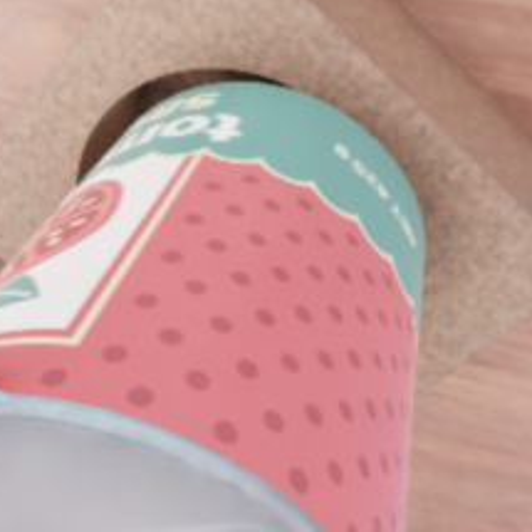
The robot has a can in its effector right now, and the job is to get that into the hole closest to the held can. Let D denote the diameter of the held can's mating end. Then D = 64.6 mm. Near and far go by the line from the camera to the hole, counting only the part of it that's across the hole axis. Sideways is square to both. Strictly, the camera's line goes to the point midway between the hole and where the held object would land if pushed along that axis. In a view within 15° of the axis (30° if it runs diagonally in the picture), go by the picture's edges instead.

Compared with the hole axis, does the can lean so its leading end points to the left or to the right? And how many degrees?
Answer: 0 degrees

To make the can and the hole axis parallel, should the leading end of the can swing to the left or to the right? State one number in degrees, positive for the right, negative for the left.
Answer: 0

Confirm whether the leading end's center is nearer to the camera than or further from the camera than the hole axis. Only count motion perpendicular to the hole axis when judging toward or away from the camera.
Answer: Nearer

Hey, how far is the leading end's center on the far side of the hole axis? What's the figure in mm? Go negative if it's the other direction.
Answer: -3.3
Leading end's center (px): (259, 234)
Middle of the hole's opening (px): (229, 222)
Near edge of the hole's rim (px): (290, 85)
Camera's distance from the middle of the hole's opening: 16.2 cm
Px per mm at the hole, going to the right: 4.9
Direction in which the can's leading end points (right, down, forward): [0.18, -0.46, 0.87]
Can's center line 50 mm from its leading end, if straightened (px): (182, 417)
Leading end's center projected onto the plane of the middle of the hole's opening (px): (264, 223)
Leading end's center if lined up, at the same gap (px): (223, 233)
